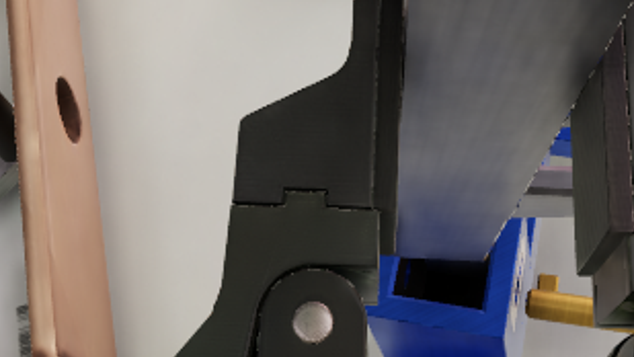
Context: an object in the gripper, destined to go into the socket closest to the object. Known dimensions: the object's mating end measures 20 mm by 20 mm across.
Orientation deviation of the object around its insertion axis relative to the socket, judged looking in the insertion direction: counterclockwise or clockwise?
counterclockwise
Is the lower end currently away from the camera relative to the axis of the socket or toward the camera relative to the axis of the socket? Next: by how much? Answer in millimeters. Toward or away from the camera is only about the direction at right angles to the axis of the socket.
Away, 2.1 mm
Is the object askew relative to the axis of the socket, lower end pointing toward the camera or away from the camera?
Away
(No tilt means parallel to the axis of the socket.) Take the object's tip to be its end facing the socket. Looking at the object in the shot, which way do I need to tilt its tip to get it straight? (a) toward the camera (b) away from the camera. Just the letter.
a
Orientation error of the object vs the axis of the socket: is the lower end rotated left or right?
Left
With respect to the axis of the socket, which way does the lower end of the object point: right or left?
Left
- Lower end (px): (439, 212)
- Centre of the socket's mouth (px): (444, 257)
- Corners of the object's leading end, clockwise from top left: (394, 163), (487, 168), (486, 262), (390, 257)
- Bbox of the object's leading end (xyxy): [390, 163, 487, 262]
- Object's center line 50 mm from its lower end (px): (452, 160)
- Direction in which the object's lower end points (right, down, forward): [0.02, 0.35, 0.94]
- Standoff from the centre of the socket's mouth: 21.9 mm
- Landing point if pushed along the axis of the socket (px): (448, 246)
